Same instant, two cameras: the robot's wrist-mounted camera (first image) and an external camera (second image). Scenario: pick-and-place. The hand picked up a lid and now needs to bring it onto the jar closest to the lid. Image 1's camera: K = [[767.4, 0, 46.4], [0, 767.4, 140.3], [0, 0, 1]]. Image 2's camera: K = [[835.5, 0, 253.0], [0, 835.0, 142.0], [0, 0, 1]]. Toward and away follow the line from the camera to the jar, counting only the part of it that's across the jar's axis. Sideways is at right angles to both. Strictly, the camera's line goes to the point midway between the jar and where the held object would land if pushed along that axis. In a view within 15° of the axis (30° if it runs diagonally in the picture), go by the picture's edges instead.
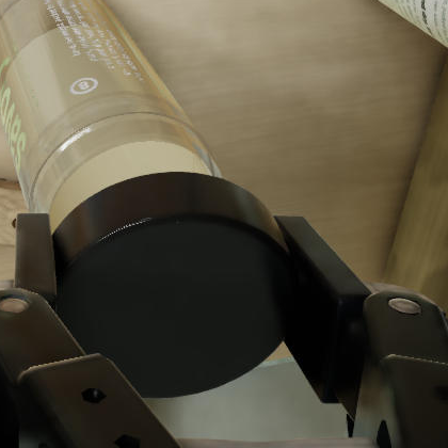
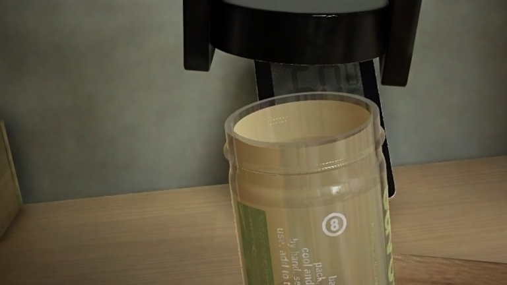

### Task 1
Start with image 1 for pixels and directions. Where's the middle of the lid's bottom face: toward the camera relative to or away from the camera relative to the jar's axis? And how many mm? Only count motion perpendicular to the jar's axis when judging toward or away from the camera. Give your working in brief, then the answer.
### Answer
Image 1: leading end at [161, 269], jar at [133, 215]
Image 2: leading end at [298, 41], jar at [301, 116]
Let g be the gap along the axis, d the offset away from image 1's camera, and s the offset to the right in image 1
s ≈ 0.2 mm
In image 1 it looks 12.5 mm out along the axis: 0.66 g + 0.75 d = 12.5
In image 2 it looks 20.8 mm out along the axis: 0.94 g + 0.31 d - 0.13 s = 20.8
Solving: g = 23.5 mm, d = -4.0 mm
Final answer: toward, 4.0 mm
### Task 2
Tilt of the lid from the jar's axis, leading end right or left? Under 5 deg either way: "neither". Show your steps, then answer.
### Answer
Leading end at [161, 269]
10 mm back along its center line: [170, 304]
If it were straight, that would be at [177, 303]
The difference has a component of 7.4 px left
At about 5.08 px/mm, that's 7.4 / 5.08 = 1.5 mm
Its rear end leans asin(1.5 / 10) = 9° that way, so its leading end points right
Final answer: right
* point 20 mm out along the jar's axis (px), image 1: [161, 271]
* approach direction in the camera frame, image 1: [-0.20, -0.52, 0.83]
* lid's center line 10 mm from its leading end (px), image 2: [300, 6]
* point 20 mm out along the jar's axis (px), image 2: [294, 50]
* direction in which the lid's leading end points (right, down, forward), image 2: [-0.04, 0.94, 0.35]
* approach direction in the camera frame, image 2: [0.12, 0.93, 0.35]
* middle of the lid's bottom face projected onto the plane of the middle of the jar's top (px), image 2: [306, 120]
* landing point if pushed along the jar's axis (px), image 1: [129, 204]
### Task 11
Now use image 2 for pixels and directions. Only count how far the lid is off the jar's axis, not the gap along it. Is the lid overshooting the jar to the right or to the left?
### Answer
right
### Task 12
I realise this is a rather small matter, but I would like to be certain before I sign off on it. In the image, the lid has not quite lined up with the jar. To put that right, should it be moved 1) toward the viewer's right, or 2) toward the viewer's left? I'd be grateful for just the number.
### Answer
2
